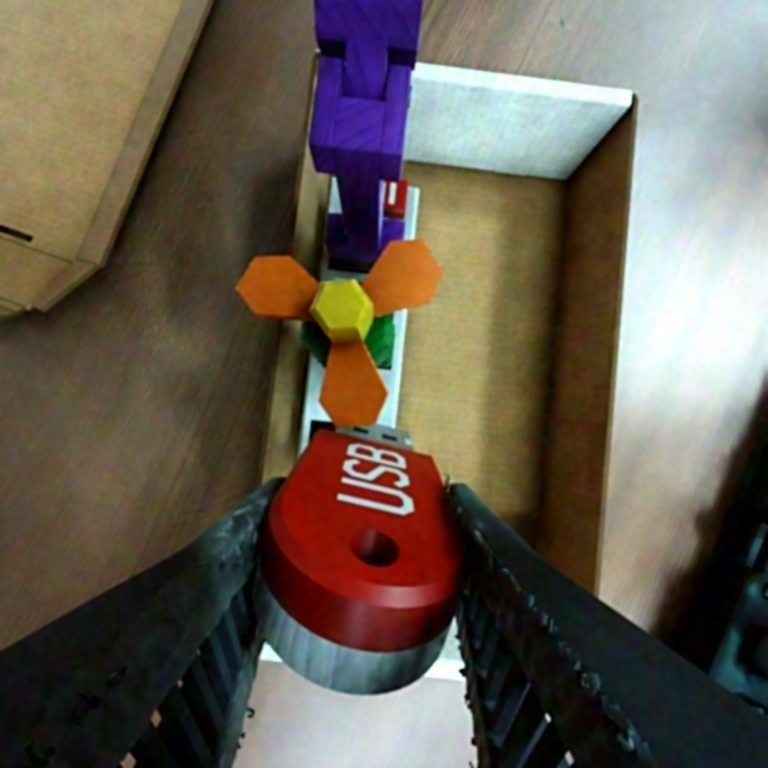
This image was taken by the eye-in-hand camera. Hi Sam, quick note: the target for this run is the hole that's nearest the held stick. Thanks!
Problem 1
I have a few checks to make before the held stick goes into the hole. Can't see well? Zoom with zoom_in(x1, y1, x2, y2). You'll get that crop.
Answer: zoom_in(220, 330, 570, 680)
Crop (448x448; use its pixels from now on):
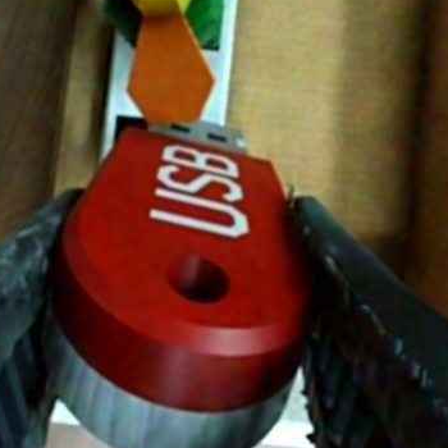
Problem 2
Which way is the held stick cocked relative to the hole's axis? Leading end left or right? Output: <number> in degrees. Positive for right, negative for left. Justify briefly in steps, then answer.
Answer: Leading end at (195, 133)
50 mm back along its center line: (190, 194)
If it were straight, that would be at (192, 154)
The difference has a component of 1.8 px left
At about 3.73 px/mm, that's 1.8 / 3.73 = 0.5 mm
Its tail end leans asin(0.5 / 50) = 1° that way, so its leading end points right
=> +1
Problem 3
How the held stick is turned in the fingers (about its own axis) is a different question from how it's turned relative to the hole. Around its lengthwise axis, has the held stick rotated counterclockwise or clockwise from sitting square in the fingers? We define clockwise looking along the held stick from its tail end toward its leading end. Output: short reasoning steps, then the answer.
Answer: Across its leading end, its midline runs from (153, 123) to (236, 143)
Square in the fingers, that would run from (152, 131) to (238, 135)
So it's rolled about 12° clockwise
=> Clockwise
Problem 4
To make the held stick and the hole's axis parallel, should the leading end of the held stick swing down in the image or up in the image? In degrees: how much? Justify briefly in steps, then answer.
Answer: Leading end at (195, 133)
50 mm back along its center line: (190, 194)
If it were straight, that would be at (192, 154)
The difference has a component of 40.9 px down in the image
At about 3.77 px/mm, that's 40.9 / 3.77 = 10.8 mm
Its tail end leans asin(10.8 / 50) = 12° that way, so its leading end points up in the image
=> 12° down
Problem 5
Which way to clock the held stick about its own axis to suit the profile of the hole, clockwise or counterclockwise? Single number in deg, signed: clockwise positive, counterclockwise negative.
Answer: -9
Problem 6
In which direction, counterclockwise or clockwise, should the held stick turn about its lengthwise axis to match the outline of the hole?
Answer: Counterclockwise
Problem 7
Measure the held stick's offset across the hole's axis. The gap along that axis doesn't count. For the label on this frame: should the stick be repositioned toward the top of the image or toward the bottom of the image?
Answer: Bottom
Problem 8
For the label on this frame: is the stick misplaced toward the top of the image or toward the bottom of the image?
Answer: Top
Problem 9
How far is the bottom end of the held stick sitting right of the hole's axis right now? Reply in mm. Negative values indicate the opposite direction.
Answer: +15.5
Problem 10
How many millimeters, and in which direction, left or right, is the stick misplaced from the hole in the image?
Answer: 15.5 mm, right
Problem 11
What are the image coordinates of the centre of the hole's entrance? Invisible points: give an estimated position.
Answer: (161, 143)
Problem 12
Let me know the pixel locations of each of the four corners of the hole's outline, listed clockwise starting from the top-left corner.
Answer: (120, 119), (206, 128), (202, 168), (115, 159)
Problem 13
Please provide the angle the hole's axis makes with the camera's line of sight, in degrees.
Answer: 10
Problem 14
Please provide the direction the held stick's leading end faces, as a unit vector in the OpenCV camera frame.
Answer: [-0.01, -0.17, 0.98]
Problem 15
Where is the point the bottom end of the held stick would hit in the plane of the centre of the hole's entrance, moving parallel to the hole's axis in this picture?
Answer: (196, 127)
